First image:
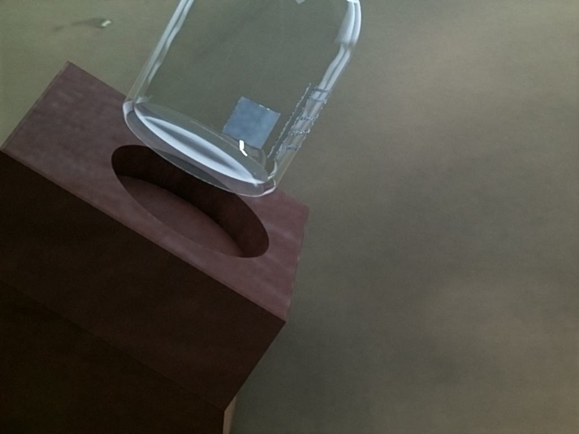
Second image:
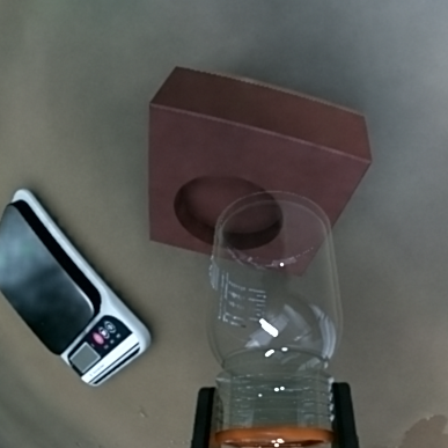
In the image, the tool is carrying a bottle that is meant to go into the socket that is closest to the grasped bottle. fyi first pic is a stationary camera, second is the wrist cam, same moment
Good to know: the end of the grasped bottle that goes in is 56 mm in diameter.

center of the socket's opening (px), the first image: (191, 200)
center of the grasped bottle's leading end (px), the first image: (194, 154)
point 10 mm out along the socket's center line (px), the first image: (207, 174)
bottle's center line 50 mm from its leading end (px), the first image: (270, 20)
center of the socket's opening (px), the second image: (227, 216)
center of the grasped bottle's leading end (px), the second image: (272, 228)
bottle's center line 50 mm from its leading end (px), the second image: (274, 321)
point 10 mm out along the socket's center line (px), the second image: (223, 231)
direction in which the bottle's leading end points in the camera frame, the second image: [0.01, -0.76, 0.65]
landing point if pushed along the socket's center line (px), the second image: (274, 220)
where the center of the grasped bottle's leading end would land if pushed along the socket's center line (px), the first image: (186, 166)
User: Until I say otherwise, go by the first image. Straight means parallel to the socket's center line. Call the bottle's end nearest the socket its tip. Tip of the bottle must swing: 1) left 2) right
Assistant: 1
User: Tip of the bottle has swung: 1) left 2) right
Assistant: 2
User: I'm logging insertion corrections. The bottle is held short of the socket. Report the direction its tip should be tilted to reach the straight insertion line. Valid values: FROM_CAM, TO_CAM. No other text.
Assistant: FROM_CAM
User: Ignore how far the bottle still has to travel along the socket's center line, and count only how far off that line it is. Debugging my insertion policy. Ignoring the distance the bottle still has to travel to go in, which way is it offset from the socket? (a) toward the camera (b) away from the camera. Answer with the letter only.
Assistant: b
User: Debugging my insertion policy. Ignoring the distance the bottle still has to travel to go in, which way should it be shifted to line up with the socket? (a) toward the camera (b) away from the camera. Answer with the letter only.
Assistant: a
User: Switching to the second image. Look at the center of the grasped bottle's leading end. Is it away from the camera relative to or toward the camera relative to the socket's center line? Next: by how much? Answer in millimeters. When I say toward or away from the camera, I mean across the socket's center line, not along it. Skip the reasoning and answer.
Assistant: toward, 3 mm
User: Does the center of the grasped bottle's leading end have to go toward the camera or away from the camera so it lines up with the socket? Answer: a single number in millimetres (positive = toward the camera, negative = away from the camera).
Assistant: -3
